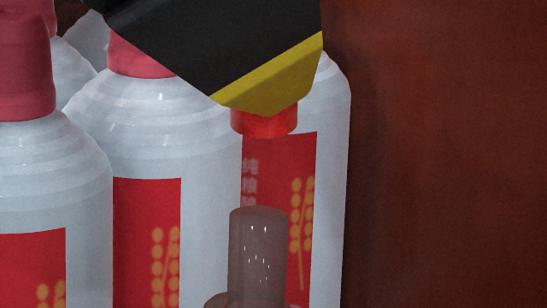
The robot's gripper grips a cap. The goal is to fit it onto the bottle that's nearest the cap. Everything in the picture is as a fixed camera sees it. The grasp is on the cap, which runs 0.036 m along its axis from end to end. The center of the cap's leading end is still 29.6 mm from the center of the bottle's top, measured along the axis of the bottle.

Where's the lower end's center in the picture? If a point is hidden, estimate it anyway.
[263, 124]

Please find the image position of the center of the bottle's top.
[259, 215]

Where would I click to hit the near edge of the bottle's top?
[258, 226]

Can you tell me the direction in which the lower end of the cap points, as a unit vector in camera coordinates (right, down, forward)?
[-0.01, 0.89, 0.45]

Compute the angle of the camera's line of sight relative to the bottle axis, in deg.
69

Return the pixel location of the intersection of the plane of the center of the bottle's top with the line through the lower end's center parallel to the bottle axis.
[260, 215]

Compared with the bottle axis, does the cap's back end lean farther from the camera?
no

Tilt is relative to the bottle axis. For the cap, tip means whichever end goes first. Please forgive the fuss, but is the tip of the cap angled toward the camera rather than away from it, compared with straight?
No

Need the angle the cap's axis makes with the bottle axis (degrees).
8

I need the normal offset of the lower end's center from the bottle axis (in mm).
0
